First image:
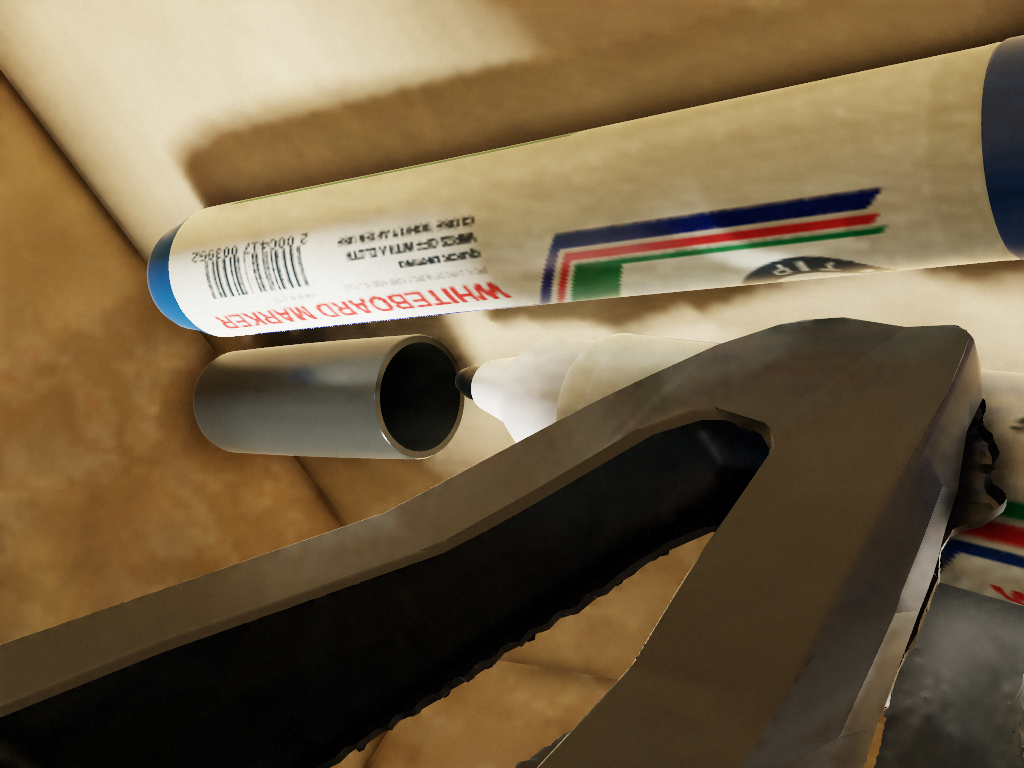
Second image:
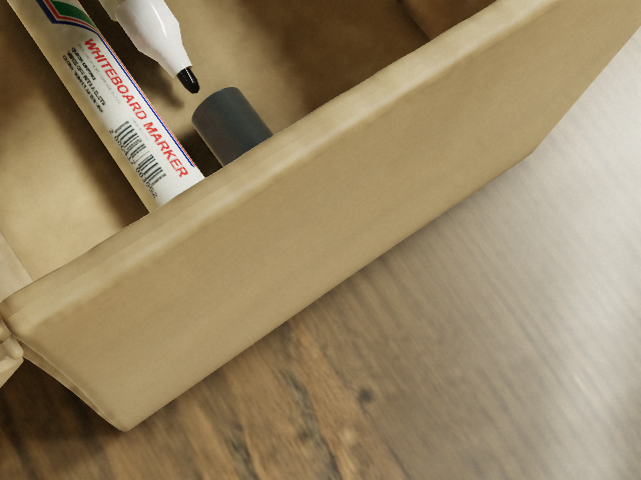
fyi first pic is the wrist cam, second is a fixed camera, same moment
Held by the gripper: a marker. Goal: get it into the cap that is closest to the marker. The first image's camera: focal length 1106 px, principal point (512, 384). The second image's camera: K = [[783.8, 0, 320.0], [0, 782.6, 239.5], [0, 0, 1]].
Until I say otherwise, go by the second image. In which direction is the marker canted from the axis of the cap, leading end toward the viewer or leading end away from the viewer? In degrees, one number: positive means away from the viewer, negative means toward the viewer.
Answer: 15

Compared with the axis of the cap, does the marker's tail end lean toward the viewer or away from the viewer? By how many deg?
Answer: 15 deg toward

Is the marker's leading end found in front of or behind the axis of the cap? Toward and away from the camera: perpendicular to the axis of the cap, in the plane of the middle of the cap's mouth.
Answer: behind

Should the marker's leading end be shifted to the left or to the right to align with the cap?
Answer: right

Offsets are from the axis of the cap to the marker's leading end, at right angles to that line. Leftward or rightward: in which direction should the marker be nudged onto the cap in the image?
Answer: Rightward
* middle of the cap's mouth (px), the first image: (421, 396)
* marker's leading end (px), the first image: (461, 379)
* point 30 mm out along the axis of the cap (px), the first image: (623, 389)
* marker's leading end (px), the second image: (197, 93)
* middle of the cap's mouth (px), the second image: (215, 107)
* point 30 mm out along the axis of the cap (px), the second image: (152, 22)
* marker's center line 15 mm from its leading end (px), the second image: (164, 44)
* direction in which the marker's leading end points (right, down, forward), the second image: [0.57, 0.82, 0.04]
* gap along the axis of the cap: 6.6 mm
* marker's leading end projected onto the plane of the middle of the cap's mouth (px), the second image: (211, 112)
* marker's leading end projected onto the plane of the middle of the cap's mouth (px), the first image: (422, 381)

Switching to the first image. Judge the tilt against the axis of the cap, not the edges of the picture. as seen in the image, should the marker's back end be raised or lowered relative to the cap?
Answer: it should be raised.

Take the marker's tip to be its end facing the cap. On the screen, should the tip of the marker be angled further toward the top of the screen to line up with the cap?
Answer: No

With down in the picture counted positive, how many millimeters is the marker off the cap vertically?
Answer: -1.8 mm

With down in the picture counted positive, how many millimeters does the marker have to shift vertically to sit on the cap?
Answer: 1.8 mm
